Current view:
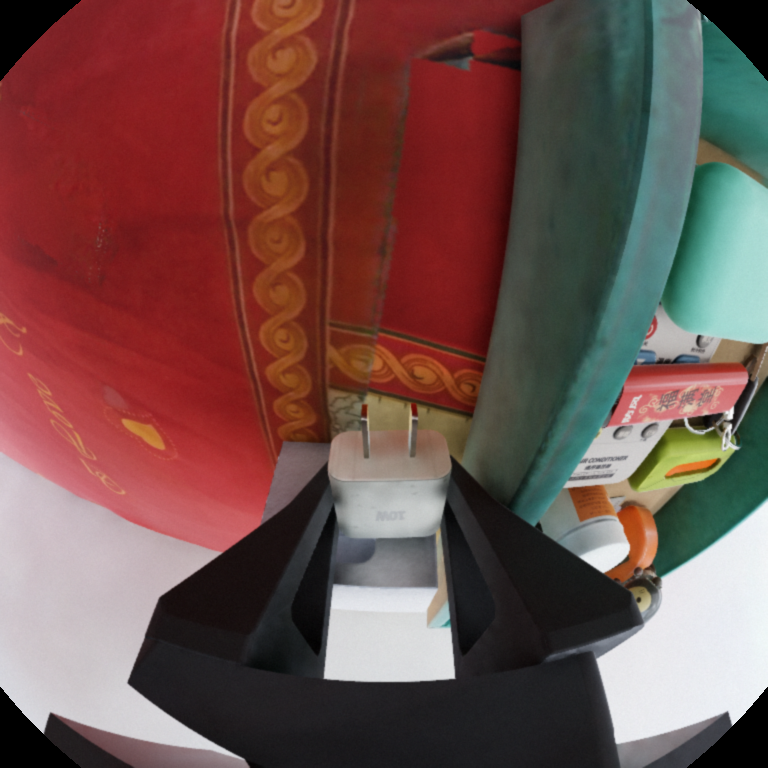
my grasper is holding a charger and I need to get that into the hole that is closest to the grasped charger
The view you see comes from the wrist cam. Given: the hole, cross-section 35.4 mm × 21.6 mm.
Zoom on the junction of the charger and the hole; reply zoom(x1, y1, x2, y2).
zoom(210, 260, 580, 630)
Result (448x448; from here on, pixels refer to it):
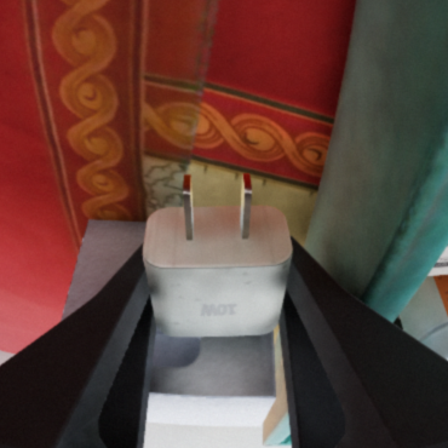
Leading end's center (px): (217, 308)
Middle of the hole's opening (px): (140, 331)
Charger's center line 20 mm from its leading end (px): (217, 262)
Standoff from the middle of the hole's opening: 5 mm
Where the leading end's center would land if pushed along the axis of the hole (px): (217, 315)

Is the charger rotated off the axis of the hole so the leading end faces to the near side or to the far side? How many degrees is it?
8.5° to the near side

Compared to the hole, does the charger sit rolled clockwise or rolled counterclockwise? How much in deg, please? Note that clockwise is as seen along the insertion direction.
3.4° counterclockwise

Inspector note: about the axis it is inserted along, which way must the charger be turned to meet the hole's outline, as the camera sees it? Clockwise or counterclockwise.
clockwise

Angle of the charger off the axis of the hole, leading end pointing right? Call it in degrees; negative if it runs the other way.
-2.6

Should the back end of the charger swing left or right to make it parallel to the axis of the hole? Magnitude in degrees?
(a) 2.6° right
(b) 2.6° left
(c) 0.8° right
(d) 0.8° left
b

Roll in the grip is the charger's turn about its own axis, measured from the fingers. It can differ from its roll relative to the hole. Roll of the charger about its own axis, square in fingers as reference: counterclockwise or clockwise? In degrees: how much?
1.3° counterclockwise
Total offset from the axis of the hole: 23 mm
